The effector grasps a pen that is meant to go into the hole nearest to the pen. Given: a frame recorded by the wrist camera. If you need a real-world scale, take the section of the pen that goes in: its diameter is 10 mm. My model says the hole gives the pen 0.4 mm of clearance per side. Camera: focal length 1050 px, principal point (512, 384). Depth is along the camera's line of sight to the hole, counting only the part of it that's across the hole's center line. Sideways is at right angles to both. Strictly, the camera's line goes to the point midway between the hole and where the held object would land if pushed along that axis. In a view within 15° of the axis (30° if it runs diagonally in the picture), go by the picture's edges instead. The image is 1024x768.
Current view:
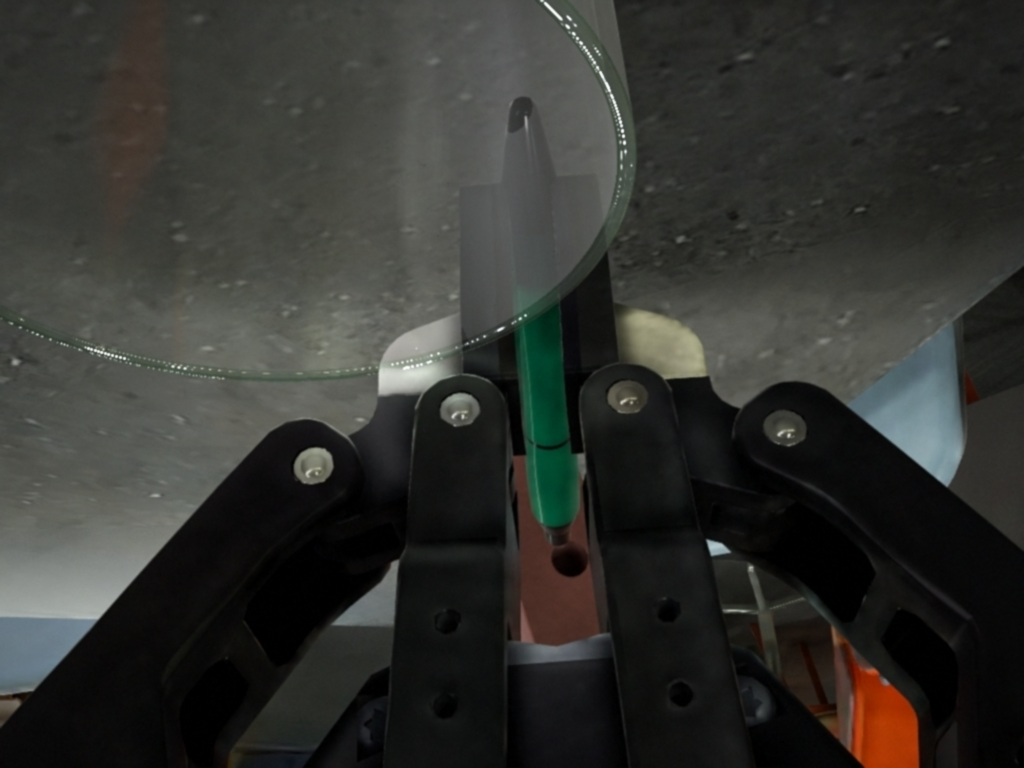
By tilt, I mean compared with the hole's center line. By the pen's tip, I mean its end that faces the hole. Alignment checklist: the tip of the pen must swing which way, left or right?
left

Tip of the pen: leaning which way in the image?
Right

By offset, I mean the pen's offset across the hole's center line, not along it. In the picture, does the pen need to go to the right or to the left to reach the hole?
It needs to go to the right.

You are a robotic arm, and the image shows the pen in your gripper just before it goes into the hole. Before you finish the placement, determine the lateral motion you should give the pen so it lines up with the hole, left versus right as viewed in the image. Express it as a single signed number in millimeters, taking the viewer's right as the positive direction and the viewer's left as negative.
+5.6 mm

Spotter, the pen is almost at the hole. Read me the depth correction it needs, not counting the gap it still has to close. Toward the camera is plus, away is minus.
-8.9 mm
